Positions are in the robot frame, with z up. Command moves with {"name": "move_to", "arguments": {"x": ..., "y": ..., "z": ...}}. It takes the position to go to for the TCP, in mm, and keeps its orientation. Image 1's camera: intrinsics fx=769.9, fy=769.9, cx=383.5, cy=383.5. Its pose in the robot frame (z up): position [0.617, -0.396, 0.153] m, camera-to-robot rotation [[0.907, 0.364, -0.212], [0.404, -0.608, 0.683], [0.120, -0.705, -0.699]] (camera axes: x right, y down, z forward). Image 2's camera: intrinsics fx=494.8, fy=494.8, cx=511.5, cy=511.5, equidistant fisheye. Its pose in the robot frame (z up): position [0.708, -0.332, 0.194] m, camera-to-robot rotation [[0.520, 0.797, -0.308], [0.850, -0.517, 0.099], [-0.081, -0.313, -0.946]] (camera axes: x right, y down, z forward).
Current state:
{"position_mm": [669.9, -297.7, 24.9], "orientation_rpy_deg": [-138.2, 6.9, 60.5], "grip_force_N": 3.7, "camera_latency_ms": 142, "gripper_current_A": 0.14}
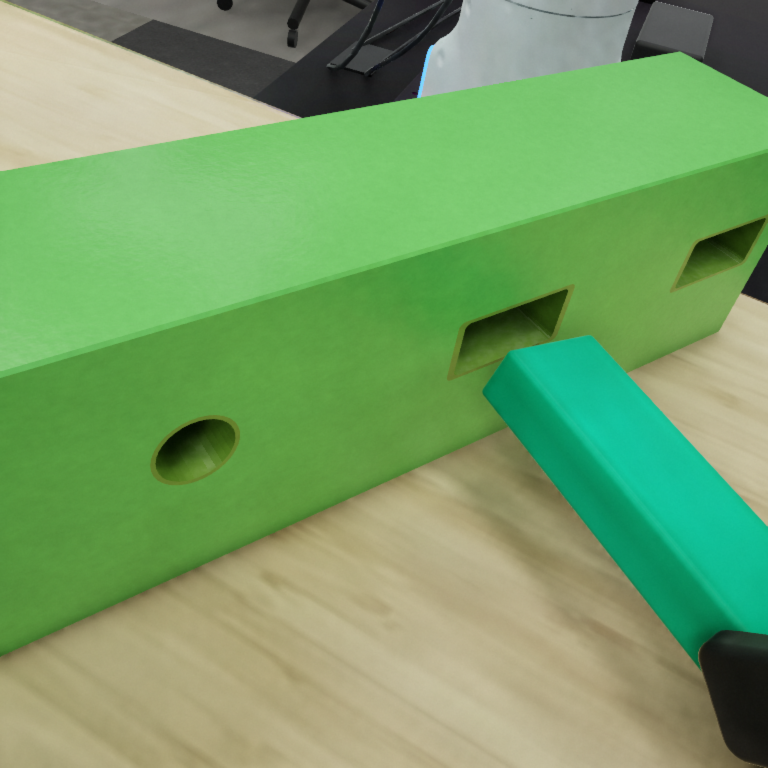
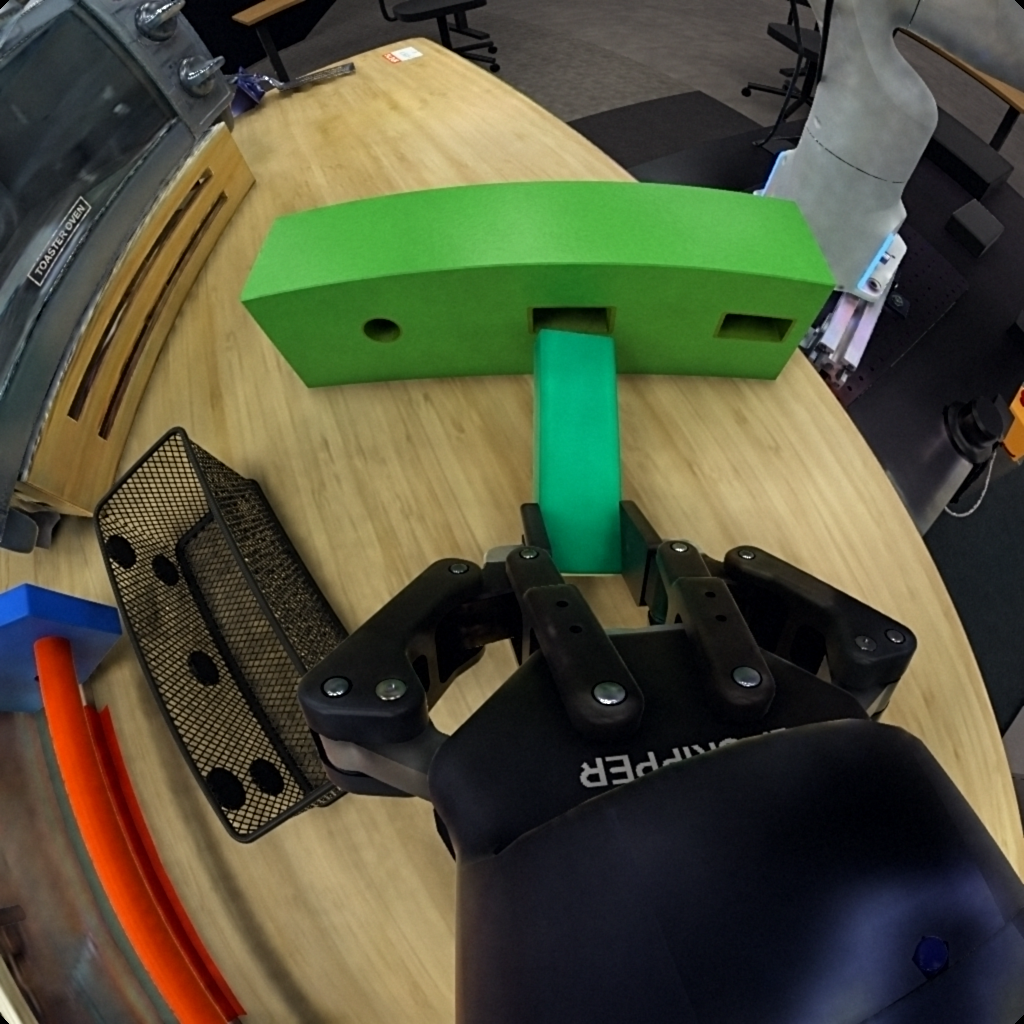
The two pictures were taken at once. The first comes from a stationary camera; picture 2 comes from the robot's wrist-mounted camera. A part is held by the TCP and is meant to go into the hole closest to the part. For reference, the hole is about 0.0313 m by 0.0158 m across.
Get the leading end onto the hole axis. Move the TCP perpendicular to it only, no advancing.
{"name": "move_to", "arguments": {"x": 669.7, "y": -298.0, "z": 26.8}}
